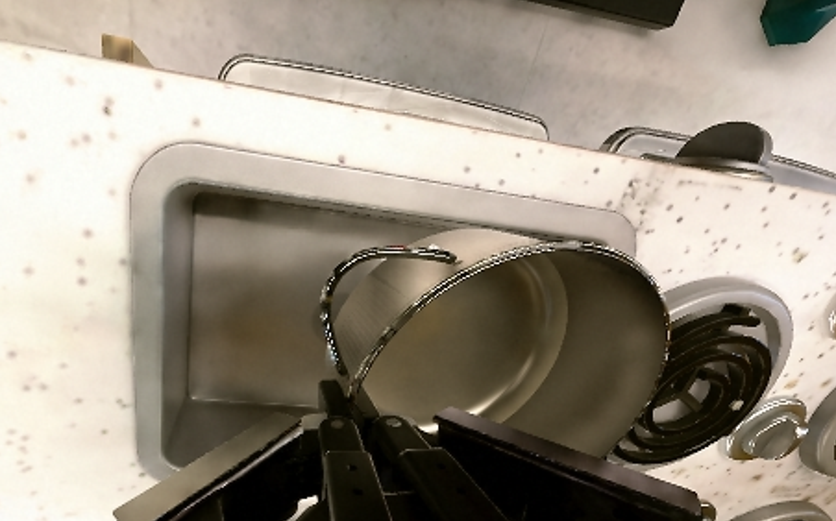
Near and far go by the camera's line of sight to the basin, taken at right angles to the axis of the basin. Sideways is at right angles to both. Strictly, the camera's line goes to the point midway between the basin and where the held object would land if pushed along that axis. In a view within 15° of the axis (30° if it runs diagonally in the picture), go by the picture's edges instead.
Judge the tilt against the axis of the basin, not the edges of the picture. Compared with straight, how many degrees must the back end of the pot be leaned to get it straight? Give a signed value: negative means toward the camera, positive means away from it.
-2°
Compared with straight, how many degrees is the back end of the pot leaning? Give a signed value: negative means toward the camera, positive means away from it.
+2°
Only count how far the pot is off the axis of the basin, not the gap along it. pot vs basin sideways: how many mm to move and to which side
32.1 mm, left
